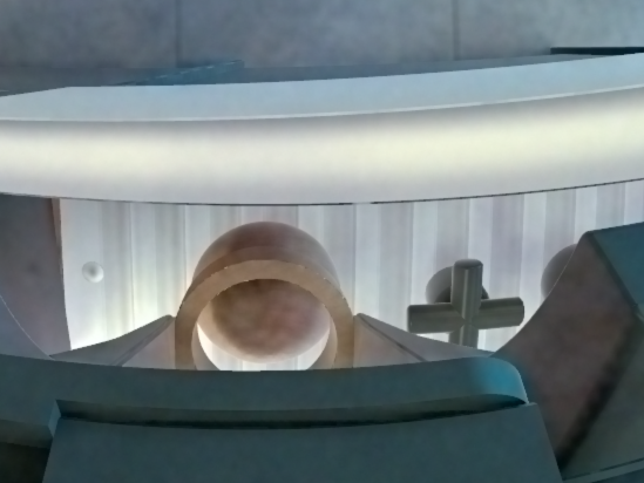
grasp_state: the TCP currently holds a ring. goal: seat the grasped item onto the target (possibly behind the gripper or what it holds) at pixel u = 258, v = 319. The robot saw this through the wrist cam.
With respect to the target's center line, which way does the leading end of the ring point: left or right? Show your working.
Leading end at [263, 325]
10 mm back along its center line: [264, 338]
If it were straight, that would be at [259, 342]
The difference has a component of 3.3 px right
At about 4.39 px/mm, that's 3.3 / 4.39 = 0.8 mm
Its back end leans asin(0.8 / 10) = 5° that way, so its leading end points left
=> left

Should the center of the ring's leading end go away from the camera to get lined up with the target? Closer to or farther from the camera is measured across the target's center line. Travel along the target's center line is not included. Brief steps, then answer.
Leading end at [263, 325], target at [258, 319]
Gap along the axis ≈ 4.4 mm
Pushed straight on, it lands at [265, 318]
Its miss has a component of 2.2 px towards the camera
Scale that way ≈ 3.57 px/mm
Offset = 2.2 / 3.57 = 0.6 mm
=> yes

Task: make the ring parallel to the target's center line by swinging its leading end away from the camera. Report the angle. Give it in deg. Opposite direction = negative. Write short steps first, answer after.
Leading end at [263, 325]
10 mm back along its center line: [264, 338]
If it were straight, that would be at [259, 342]
The difference has a component of 4.4 px towards the camera
At about 3.81 px/mm, that's 4.4 / 3.81 = 1.2 mm
Its back end leans asin(1.2 / 10) = 7° that way, so its leading end points away from the camera
=> -7

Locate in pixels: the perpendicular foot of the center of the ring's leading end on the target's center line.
[256, 326]
